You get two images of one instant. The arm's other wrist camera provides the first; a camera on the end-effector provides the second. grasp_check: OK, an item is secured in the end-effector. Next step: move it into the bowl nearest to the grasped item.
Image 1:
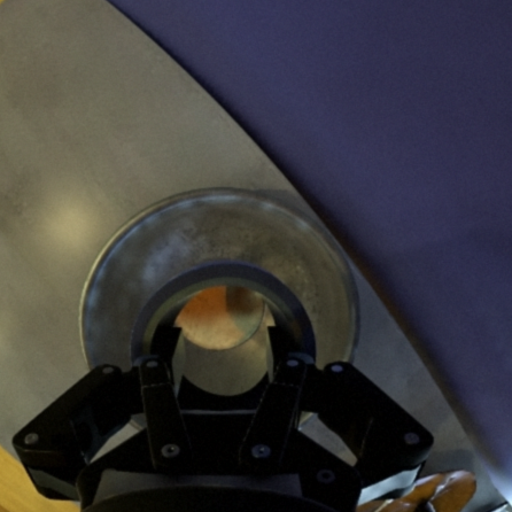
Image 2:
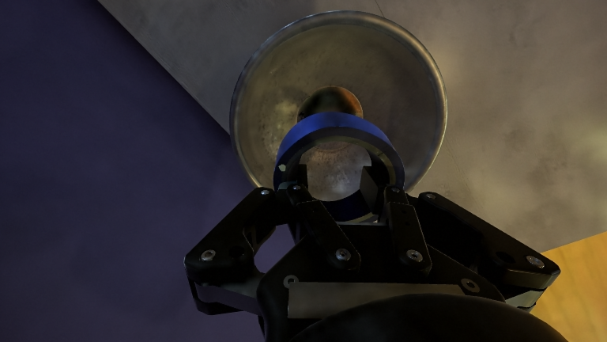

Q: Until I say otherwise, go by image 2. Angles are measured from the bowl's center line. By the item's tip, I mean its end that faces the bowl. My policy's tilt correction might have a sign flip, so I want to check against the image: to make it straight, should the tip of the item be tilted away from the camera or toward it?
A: The tip should be tilted away from the camera.

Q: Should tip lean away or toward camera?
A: away

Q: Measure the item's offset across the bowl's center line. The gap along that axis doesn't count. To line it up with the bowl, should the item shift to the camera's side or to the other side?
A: the camera's side

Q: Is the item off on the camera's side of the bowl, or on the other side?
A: the other side

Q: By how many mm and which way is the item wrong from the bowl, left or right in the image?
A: 2.3 mm left

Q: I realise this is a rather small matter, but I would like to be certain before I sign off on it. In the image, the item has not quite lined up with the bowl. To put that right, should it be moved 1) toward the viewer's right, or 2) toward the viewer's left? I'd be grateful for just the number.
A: 1
